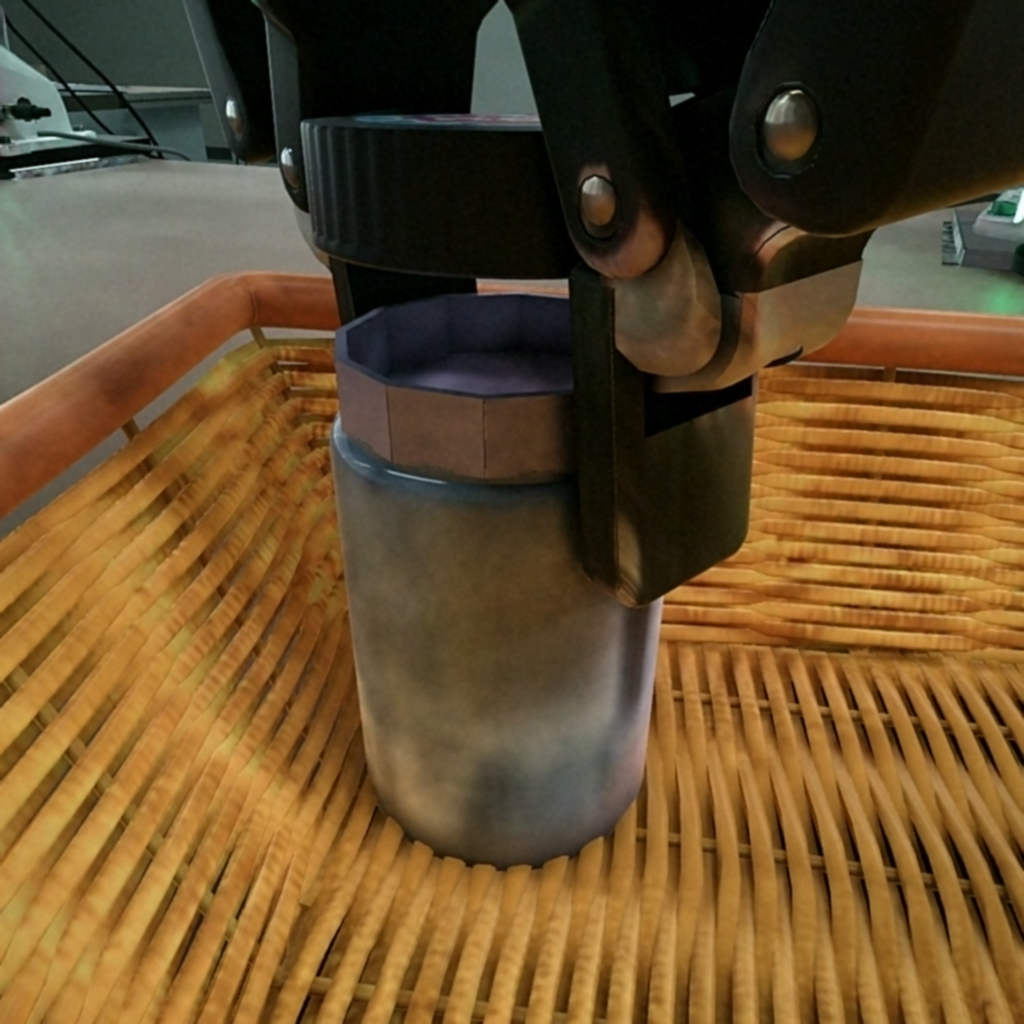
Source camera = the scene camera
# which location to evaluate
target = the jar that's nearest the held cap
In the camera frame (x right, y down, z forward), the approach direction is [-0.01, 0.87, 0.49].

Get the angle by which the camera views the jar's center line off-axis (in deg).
73°

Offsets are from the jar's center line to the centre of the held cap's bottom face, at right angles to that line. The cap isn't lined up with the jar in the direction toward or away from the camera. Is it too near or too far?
Too far

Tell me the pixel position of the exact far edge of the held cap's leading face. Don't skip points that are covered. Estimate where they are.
[521, 210]

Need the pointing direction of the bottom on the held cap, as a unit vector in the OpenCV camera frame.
[0.00, 0.89, 0.46]

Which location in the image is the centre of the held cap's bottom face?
[522, 238]

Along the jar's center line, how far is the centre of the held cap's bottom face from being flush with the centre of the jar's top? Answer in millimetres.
12.2 mm

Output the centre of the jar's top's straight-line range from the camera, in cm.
11.1 cm

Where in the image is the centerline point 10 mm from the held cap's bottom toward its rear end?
[523, 151]

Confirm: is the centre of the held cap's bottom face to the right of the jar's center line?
yes

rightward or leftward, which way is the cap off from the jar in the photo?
rightward

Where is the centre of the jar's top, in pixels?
[504, 334]

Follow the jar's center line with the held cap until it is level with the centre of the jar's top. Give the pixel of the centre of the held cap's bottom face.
[521, 332]

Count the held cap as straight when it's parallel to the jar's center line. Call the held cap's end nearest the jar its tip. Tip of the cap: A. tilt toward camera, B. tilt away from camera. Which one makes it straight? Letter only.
B

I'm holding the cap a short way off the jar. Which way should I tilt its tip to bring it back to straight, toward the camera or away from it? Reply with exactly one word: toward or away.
away

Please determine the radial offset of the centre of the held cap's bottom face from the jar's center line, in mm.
2.5 mm
